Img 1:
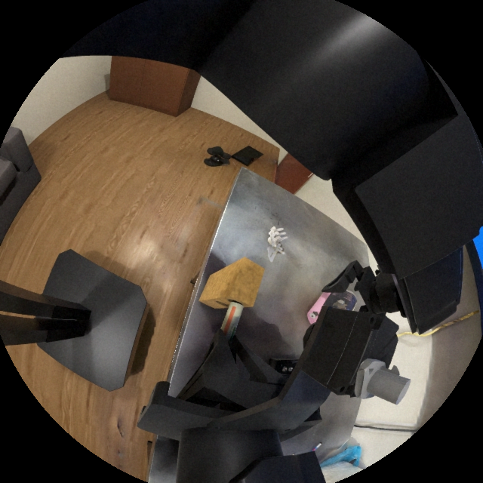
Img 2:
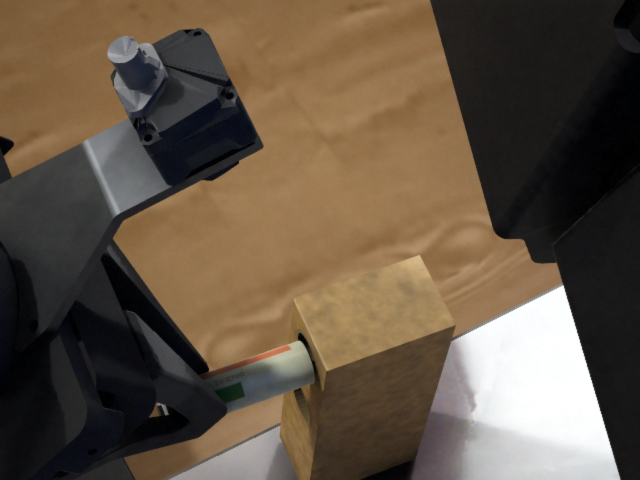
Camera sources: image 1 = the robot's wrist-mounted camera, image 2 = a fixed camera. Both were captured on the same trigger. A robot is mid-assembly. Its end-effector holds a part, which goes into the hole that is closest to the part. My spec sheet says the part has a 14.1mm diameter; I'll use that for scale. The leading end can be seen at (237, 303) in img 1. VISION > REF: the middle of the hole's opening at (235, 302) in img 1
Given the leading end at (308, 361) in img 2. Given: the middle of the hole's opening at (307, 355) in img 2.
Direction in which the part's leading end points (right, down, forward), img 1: [0.31, -0.78, 0.54]
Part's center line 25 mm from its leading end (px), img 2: (234, 386)
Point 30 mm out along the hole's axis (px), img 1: (224, 329)
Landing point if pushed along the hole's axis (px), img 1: (237, 303)
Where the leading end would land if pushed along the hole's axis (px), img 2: (310, 360)
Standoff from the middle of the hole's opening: 0.7 mm
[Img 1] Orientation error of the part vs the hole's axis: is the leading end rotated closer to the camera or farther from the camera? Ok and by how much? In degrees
1 degree farther
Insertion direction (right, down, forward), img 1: [0.32, -0.79, 0.53]
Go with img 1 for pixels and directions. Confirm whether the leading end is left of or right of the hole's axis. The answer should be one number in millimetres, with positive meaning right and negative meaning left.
2.7
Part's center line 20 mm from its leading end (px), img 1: (230, 322)
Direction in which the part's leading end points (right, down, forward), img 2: [0.92, -0.30, 0.27]
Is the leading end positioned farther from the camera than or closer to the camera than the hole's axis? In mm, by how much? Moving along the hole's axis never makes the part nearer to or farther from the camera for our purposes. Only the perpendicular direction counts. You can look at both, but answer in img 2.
2.0 mm closer
